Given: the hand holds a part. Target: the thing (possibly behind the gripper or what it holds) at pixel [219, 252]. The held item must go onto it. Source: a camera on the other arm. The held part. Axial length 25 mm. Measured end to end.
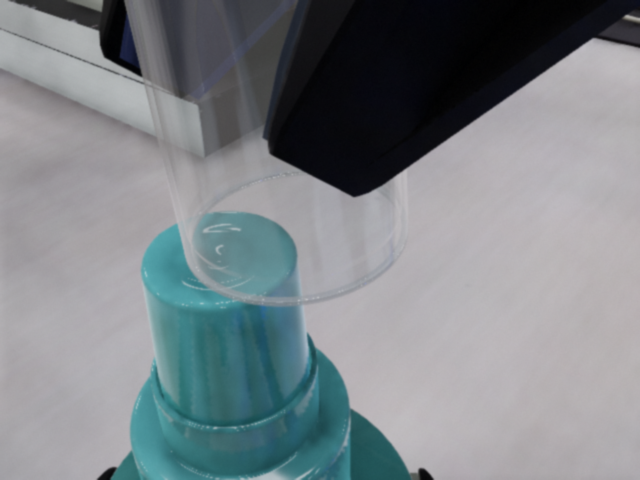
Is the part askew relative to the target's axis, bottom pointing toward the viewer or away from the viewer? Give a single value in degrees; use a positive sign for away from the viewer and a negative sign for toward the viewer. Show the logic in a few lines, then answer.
Bottom at (296,229)
20 mm back along its center line: (266,8)
If it were straight, that would be at (289,8)
The difference has a component of 2.1 px away from the viewer
At about 4.42 px/mm, that's 2.1 / 4.42 = 0.5 mm
Its upper end leans asin(0.5 / 20) = 1° that way, so its bottom points toward the viewer
=> -1
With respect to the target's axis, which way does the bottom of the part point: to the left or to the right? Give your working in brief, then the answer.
Bottom at (296,229)
20 mm back along its center line: (266,8)
If it were straight, that would be at (289,8)
The difference has a component of 22.7 px to the left
At about 13.78 px/mm, that's 22.7 / 13.78 = 1.6 mm
Its upper end leans asin(1.6 / 20) = 5° that way, so its bottom points to the right
=> right
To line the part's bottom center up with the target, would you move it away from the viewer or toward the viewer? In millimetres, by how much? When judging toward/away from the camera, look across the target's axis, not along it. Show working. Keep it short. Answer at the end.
Bottom at (296,229), target at (219,252)
Gap along the axis ≈ 1.8 mm
Pushed straight on, it lands at (296,245)
Its miss has a component of 1.7 px away from the viewer
Scale that way ≈ 6.66 px/mm
Offset = 1.7 / 6.66 = 0.3 mm
=> toward, 0.3 mm
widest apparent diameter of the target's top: 160 px
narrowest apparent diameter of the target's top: 98 px
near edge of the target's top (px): (219,307)
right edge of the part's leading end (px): (405,214)
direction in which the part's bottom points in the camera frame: [0.08, 0.80, 0.60]
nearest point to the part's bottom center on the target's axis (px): (217,237)
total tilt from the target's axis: 5°
